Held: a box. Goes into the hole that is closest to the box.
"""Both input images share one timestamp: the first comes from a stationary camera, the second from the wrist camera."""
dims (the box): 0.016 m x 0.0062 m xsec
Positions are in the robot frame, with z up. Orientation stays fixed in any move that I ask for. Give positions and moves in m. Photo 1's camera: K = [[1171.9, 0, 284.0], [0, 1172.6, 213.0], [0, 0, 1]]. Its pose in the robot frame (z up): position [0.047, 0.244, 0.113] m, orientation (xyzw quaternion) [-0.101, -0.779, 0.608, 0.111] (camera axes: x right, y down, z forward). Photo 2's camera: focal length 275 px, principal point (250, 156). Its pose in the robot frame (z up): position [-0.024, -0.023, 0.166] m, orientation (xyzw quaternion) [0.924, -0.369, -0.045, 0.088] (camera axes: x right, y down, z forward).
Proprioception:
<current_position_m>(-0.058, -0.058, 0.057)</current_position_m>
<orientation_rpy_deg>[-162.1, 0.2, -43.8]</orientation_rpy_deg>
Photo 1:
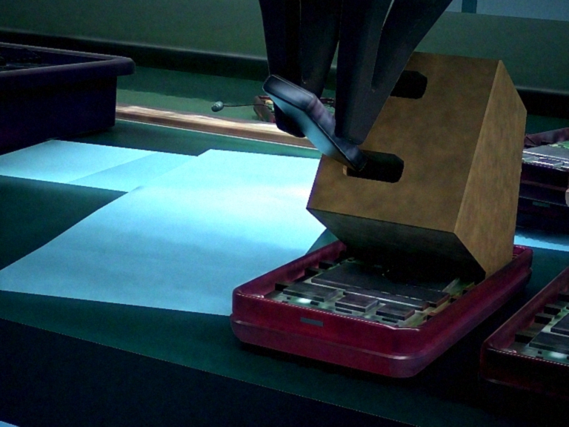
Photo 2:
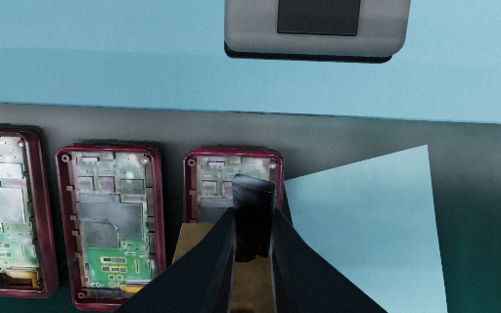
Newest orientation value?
[-162.1, 0.2, -43.8]
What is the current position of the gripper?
(-0.058, -0.058, 0.057)
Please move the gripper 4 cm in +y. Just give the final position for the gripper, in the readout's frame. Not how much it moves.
(-0.058, -0.018, 0.057)
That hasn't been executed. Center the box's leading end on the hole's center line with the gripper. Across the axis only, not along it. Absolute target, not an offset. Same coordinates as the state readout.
(-0.064, -0.052, 0.057)
